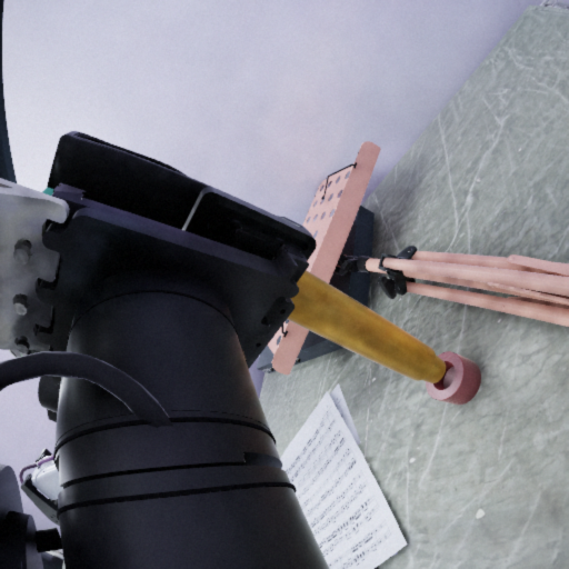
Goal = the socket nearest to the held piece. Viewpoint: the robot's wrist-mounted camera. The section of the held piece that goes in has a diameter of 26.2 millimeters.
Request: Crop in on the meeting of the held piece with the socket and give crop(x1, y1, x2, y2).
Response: crop(360, 290, 500, 430)
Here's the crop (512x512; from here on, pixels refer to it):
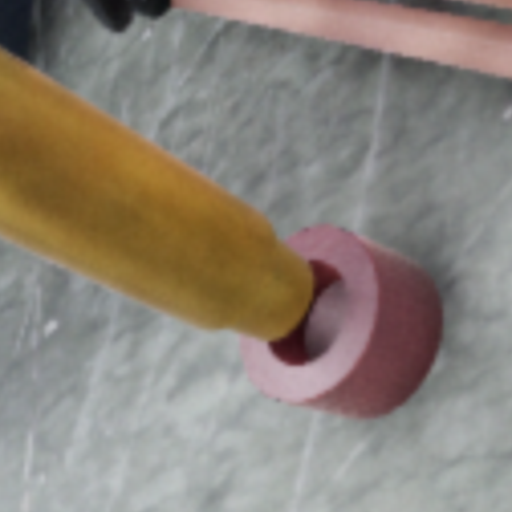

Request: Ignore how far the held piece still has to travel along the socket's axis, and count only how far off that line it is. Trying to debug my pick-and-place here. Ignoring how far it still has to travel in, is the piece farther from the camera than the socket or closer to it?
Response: Closer

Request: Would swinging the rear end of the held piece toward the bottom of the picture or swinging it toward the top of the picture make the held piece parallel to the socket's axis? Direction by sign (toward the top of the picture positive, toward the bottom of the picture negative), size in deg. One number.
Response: -5.8
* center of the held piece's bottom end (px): x=276, y=296
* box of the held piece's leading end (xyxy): [240, 251, 315, 342]
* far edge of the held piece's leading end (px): x=245, y=285
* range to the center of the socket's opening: 29.3 cm
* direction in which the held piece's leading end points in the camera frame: [0.85, 0.47, 0.23]
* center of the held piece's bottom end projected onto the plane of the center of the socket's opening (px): x=327, y=314
